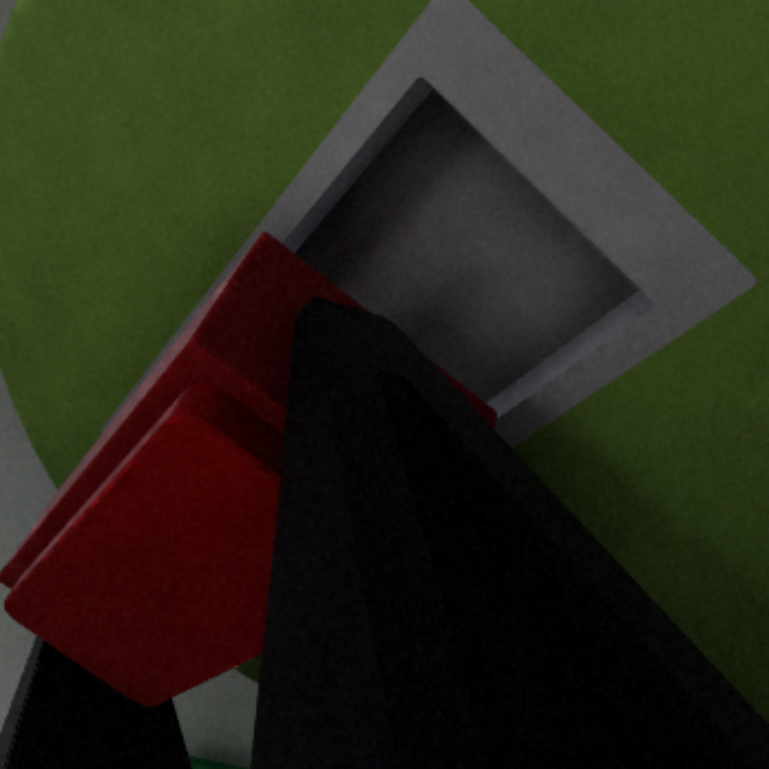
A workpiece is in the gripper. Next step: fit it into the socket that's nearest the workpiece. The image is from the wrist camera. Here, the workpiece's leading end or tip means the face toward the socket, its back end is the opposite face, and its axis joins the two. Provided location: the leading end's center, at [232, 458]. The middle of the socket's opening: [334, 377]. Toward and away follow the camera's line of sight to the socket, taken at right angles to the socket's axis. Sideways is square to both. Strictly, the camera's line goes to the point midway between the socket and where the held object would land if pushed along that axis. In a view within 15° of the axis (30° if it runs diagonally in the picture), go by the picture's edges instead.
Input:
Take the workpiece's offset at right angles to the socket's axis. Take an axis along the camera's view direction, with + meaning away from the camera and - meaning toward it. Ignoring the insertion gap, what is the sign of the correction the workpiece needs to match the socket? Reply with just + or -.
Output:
-
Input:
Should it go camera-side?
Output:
Yes.
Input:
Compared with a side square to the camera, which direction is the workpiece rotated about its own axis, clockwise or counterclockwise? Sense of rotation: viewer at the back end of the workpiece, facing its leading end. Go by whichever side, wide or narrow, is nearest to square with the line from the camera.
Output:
clockwise
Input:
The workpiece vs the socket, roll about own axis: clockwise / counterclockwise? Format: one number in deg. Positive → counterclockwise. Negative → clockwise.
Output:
-1
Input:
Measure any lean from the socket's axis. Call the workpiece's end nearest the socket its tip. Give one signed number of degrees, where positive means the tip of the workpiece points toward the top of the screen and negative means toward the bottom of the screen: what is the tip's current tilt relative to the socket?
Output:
14
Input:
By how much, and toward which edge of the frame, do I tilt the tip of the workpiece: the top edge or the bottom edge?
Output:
14° toward the bottom edge
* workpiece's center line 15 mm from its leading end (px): [189, 541]
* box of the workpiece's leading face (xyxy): [59, 228, 500, 597]
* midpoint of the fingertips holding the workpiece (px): [192, 458]
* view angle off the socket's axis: 34°
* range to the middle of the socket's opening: 10.3 cm
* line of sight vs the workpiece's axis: 50°
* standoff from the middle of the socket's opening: 7.6 mm
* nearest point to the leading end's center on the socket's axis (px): [308, 402]
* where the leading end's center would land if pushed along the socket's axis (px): [259, 433]
